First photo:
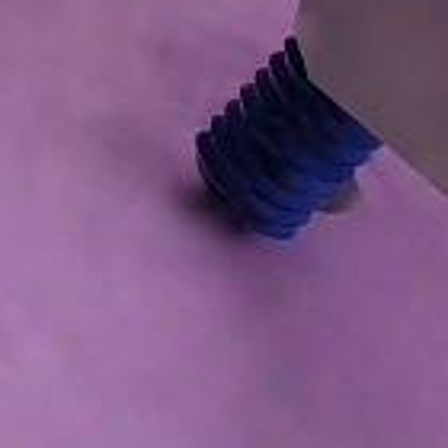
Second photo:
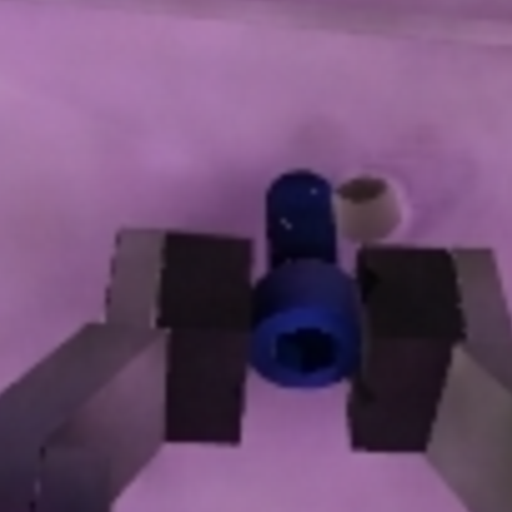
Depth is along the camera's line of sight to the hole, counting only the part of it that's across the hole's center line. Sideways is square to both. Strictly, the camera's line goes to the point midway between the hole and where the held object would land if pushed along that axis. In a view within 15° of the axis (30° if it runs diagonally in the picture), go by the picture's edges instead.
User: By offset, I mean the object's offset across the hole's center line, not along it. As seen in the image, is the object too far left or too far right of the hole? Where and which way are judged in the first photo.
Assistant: Too far left
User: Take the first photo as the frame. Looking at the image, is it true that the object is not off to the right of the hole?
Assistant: Yes
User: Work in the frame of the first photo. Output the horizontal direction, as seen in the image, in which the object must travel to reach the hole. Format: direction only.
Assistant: right
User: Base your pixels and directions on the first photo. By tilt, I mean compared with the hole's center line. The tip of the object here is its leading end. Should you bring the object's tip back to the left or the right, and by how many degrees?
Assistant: The right, 16°
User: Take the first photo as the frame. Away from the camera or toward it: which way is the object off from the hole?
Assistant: toward
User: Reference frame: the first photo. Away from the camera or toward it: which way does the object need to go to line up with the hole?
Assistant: away
